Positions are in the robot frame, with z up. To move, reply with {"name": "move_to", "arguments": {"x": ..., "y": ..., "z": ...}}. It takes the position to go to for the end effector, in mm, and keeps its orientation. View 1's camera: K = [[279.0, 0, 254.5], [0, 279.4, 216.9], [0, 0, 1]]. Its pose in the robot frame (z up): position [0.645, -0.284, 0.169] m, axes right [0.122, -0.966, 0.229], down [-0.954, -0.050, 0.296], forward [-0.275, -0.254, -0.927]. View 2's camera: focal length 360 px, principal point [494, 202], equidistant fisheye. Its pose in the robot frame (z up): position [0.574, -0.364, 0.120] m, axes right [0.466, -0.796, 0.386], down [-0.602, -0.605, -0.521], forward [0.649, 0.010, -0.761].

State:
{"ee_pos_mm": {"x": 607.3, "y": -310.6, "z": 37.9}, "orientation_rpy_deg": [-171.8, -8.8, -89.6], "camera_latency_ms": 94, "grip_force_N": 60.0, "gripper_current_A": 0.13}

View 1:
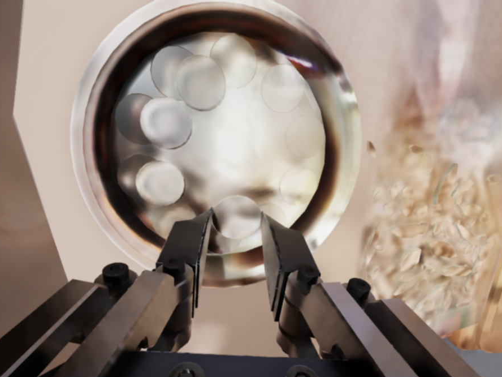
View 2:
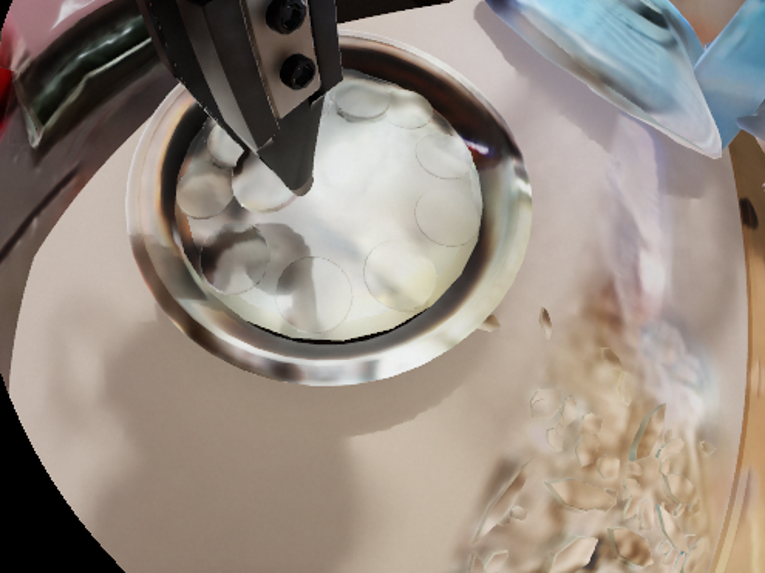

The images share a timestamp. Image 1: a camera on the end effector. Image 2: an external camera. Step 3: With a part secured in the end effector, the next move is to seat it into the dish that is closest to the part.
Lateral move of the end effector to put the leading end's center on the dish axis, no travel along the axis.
{"name": "move_to", "arguments": {"x": 633.2, "y": -308.3, "z": 37.9}}
